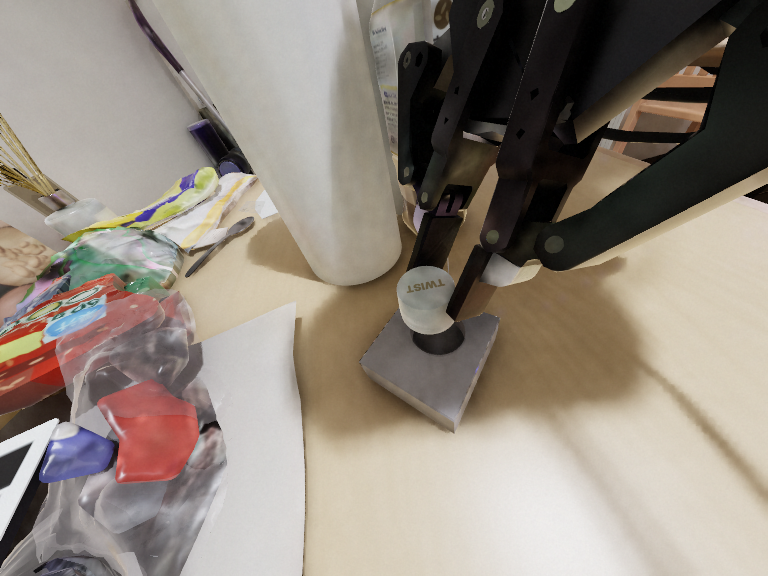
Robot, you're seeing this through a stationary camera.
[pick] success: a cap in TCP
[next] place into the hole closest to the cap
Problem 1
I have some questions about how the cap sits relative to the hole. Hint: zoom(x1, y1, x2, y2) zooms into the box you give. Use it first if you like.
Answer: zoom(340, 230, 480, 370)
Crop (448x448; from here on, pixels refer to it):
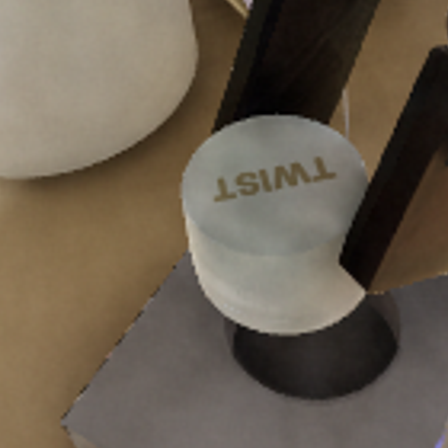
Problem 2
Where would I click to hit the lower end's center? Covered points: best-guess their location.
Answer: [283, 254]
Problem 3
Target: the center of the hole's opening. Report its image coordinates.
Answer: [310, 319]
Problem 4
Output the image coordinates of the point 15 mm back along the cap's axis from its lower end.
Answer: [276, 204]
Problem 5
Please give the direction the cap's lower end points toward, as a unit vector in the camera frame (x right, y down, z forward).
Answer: [0.21, 0.62, 0.76]
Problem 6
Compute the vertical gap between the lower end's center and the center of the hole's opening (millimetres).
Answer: 17 mm
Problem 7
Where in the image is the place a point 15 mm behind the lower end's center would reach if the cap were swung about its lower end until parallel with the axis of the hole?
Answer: [275, 199]
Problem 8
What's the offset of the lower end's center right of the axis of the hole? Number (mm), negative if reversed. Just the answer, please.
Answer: -4
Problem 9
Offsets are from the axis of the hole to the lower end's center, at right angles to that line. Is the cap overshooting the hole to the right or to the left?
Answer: left
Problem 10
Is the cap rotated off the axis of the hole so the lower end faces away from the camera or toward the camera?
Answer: Away
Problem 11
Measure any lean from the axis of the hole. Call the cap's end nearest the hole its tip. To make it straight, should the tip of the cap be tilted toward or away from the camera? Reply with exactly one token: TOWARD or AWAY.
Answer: TOWARD
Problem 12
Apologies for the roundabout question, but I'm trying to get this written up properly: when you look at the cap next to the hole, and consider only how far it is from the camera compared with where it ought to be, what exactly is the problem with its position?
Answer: It's too far from the camera
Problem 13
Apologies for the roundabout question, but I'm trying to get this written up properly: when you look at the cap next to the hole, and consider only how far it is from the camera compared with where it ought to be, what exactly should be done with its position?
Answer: Move it closer to the camera
